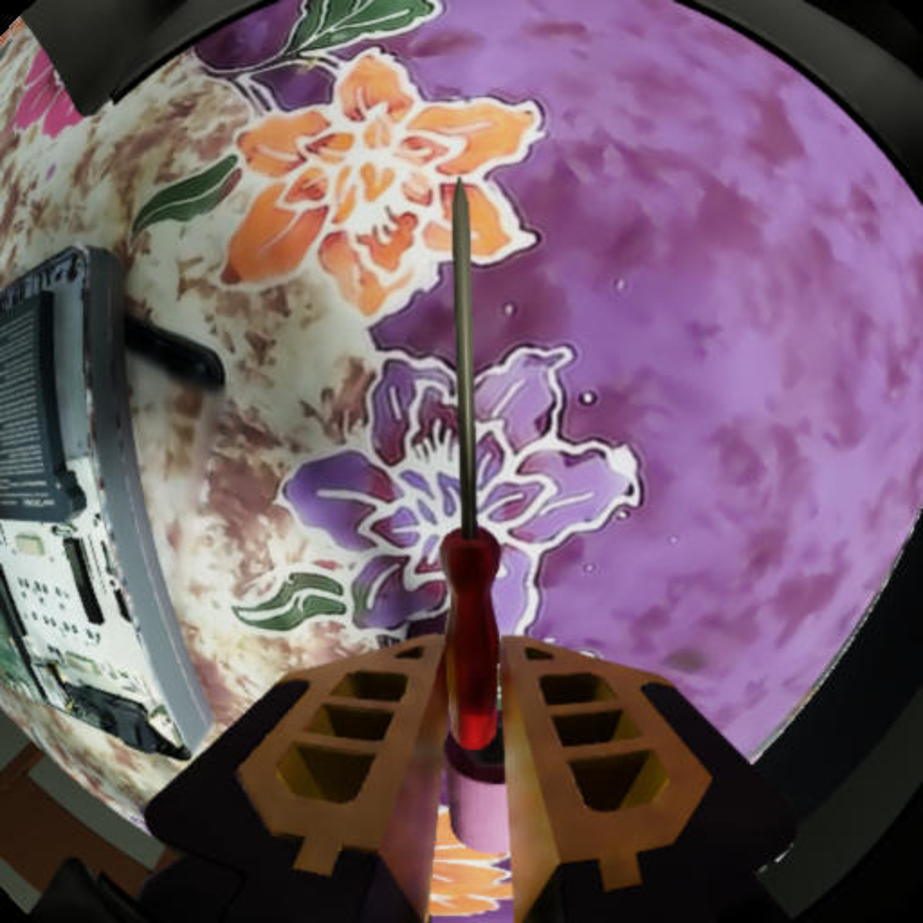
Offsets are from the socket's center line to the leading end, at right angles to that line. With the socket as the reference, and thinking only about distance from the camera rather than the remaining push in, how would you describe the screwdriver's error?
Closer to the camera than the target
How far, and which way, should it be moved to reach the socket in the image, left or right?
6 mm right
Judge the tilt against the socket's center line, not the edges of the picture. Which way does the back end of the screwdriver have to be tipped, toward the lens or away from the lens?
Away from the lens
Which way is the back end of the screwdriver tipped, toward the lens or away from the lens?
Toward the lens
